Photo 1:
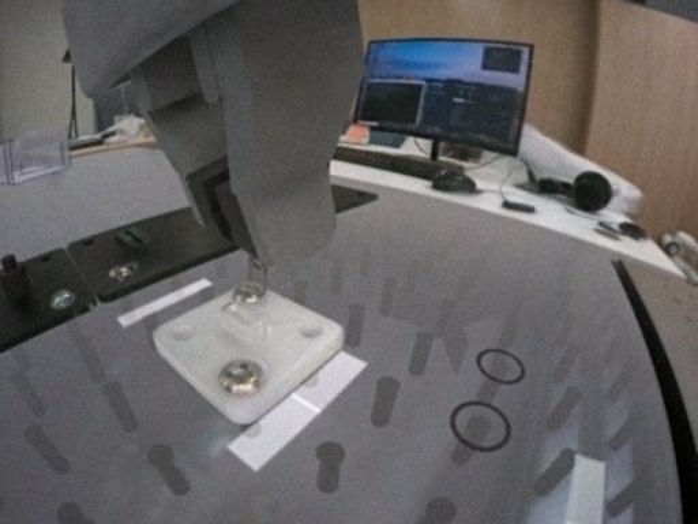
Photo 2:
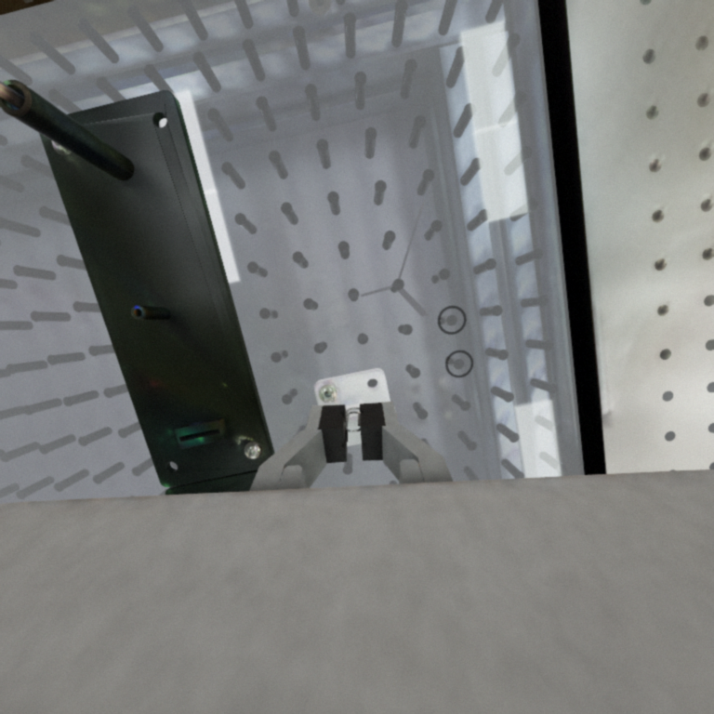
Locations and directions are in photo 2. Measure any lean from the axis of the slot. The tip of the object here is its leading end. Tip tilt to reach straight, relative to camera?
5° toward the camera.

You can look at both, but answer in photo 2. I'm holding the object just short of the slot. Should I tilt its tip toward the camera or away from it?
Toward the camera.

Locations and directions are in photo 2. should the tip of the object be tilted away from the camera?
no

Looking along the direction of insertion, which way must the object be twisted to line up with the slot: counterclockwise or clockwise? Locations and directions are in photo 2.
counterclockwise

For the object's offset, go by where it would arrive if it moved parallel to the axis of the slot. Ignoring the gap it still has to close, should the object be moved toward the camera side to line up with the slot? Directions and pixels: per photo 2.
No

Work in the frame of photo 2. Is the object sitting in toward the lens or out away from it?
in

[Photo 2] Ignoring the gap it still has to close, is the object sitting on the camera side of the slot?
Yes
